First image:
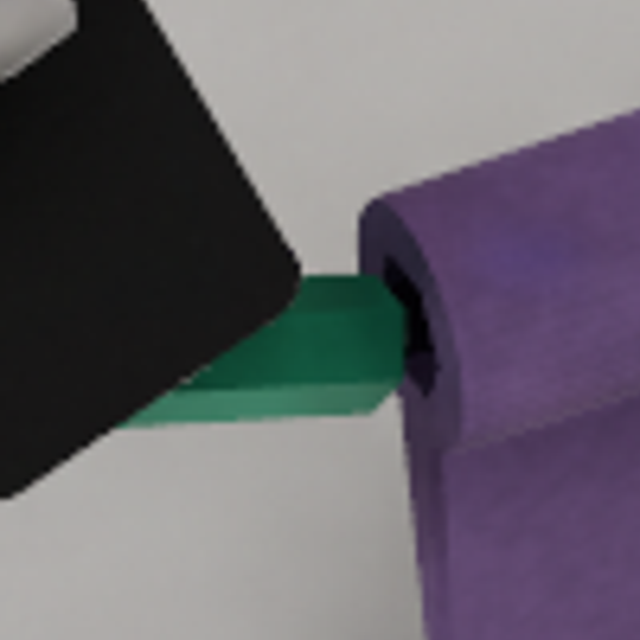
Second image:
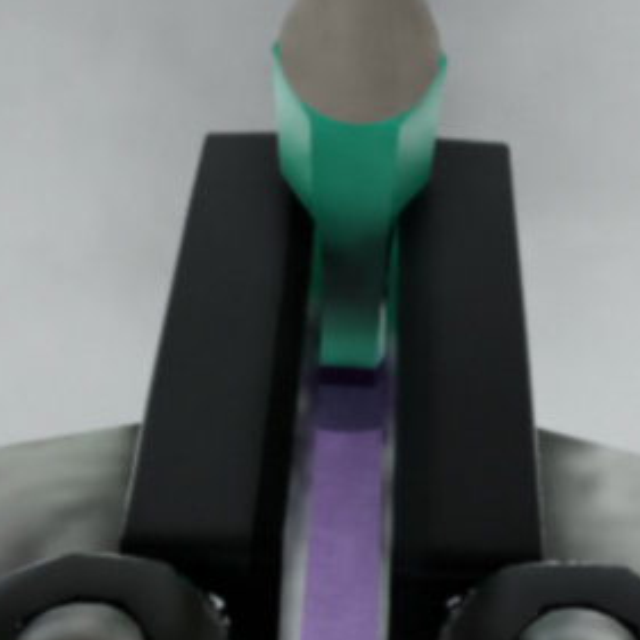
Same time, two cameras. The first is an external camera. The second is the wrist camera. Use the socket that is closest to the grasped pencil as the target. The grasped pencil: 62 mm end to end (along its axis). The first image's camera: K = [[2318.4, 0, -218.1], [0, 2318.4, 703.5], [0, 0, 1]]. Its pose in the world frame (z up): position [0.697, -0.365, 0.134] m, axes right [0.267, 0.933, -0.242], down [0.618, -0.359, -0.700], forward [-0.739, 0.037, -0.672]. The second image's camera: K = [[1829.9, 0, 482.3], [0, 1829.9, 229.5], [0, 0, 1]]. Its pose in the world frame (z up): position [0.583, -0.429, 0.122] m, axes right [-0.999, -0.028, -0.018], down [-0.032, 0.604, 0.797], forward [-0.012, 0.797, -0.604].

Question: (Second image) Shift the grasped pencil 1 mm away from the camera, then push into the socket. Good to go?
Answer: No. That move goes the wrong way. Swing the grasped pencil's back end 19° away from the camera, pivoting on its leading end. Shift the grasped pencil 1 mm toward the camera. Then slide it straight in.
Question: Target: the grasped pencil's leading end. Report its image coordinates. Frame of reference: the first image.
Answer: (380, 342)
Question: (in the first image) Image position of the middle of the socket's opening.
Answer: (408, 327)
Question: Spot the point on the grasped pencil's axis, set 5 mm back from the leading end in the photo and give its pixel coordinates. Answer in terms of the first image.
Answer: (302, 346)
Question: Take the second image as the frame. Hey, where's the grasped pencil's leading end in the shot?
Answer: (349, 320)
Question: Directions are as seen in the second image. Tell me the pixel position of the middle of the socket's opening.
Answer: (346, 339)
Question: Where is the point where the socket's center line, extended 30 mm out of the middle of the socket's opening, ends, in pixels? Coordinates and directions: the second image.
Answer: (365, 62)
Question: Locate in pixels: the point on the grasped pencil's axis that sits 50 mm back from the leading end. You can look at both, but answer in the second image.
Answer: (360, 31)
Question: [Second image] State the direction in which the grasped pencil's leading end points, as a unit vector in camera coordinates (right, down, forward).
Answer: [-0.08, 0.31, 0.95]
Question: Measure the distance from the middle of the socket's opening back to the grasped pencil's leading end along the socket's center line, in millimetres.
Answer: 2 mm
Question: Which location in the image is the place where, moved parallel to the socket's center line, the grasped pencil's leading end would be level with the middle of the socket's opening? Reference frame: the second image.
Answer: (348, 333)
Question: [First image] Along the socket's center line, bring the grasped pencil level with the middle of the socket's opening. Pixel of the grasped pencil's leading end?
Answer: (408, 333)
